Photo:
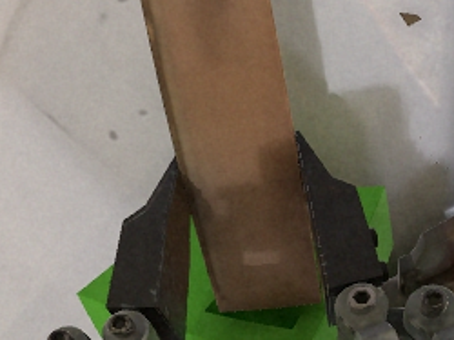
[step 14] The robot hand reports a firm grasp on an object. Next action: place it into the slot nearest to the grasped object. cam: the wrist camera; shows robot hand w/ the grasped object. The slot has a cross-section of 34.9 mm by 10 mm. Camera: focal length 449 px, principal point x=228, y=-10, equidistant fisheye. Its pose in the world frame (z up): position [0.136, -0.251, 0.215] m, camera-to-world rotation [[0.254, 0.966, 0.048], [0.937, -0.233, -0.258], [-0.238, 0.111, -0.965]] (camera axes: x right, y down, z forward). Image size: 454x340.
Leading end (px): x=270, y=301
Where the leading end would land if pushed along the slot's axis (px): x=272, y=308
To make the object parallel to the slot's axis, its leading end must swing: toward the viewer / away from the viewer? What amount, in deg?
0.0°
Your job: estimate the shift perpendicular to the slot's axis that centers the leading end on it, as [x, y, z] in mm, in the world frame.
[0.0, -7.1, 0.9]
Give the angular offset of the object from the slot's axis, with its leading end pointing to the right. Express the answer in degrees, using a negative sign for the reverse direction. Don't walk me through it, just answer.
-3.8
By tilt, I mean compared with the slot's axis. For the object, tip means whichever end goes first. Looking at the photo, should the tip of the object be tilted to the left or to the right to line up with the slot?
To the right.
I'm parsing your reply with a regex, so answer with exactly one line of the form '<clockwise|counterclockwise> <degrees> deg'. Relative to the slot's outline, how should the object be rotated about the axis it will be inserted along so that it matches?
clockwise 26.0 deg
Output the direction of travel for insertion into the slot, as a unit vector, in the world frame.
[1.00, 0.00, 0.00]
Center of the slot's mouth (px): x=252, y=311
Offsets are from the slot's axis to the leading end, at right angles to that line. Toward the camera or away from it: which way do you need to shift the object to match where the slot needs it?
Away
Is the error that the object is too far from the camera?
No
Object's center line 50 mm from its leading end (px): x=244, y=179
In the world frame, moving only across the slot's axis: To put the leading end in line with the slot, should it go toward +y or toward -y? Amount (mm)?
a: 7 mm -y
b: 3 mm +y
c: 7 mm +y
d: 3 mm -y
a
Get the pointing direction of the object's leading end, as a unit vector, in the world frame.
[1.00, -0.06, 0.03]
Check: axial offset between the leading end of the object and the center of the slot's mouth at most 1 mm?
No
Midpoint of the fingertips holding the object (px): x=239, y=145
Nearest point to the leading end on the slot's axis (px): x=249, y=304
